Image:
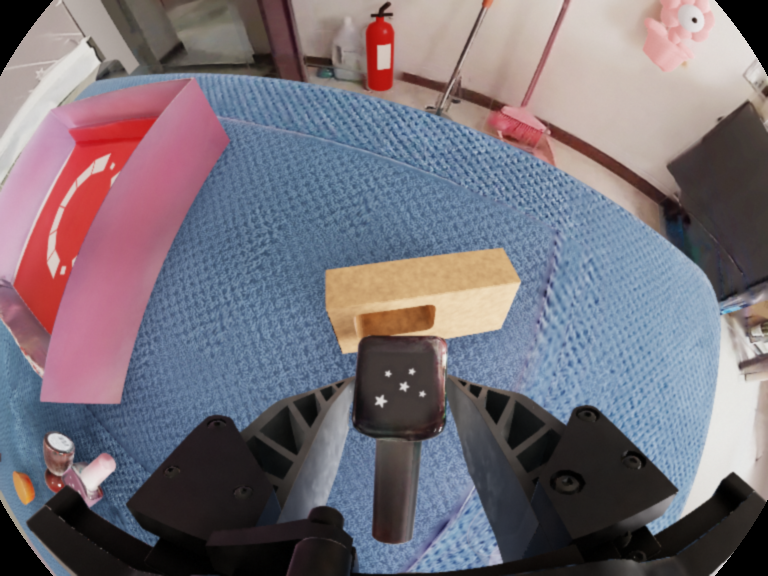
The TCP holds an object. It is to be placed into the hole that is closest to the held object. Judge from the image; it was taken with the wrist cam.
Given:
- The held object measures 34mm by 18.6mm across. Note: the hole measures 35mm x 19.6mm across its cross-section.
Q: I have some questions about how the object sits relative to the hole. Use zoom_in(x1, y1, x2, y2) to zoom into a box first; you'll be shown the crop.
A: zoom_in(220, 196, 600, 576)
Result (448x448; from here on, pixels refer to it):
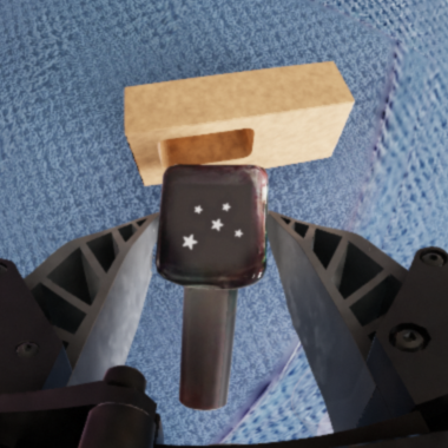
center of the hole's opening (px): (206, 149)
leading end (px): (217, 171)
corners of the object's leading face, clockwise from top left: (163, 163), (266, 163), (265, 178), (176, 178)
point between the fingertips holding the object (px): (213, 218)
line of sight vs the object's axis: 74 degrees
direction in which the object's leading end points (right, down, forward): [0.06, -0.90, 0.43]
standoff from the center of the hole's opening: 12 mm
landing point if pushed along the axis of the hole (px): (211, 142)
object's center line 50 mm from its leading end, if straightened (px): (245, 320)
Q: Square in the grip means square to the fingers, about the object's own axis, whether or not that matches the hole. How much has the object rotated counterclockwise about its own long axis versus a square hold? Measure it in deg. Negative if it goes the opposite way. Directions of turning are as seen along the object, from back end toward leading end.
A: 8
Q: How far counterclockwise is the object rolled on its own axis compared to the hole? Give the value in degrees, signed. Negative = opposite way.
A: 8
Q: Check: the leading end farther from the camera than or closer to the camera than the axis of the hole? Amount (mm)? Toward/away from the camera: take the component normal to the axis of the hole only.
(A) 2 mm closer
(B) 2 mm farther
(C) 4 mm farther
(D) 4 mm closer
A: D
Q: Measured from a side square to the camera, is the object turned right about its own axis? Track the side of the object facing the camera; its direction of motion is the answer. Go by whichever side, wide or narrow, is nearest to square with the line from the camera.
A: no
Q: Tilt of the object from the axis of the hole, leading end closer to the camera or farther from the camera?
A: closer
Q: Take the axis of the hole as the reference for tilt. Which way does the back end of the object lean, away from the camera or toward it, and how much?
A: Away from the camera, 14 degrees.
